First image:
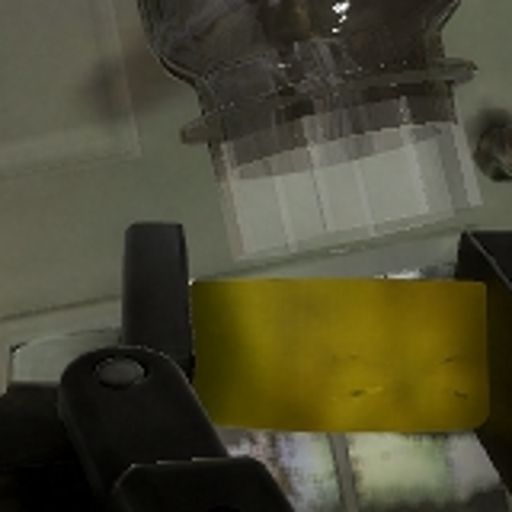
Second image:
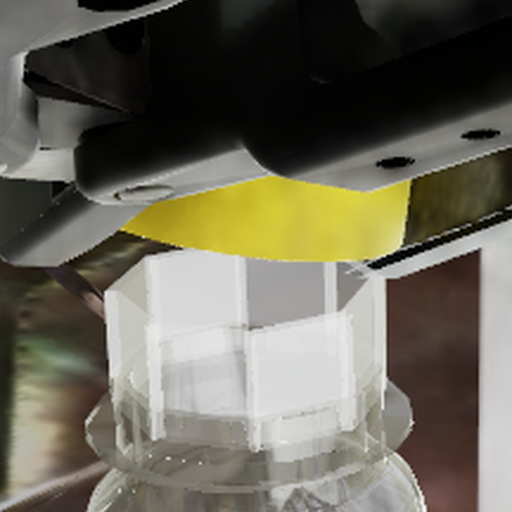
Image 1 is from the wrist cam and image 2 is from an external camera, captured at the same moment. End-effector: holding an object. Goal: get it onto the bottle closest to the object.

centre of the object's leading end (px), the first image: [335, 282]
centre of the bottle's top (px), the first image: [354, 235]
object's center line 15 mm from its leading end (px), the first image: [337, 412]
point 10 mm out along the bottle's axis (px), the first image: [373, 321]
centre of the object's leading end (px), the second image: [240, 221]
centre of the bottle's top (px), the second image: [243, 282]
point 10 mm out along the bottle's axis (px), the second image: [241, 191]
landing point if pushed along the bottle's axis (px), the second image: [241, 264]
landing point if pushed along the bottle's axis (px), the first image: [326, 243]

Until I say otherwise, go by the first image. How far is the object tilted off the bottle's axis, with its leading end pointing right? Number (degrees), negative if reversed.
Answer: 11.2

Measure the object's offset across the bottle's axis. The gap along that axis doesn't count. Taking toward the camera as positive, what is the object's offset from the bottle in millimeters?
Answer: -4.9 mm

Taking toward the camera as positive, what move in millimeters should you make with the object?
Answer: 4.9 mm
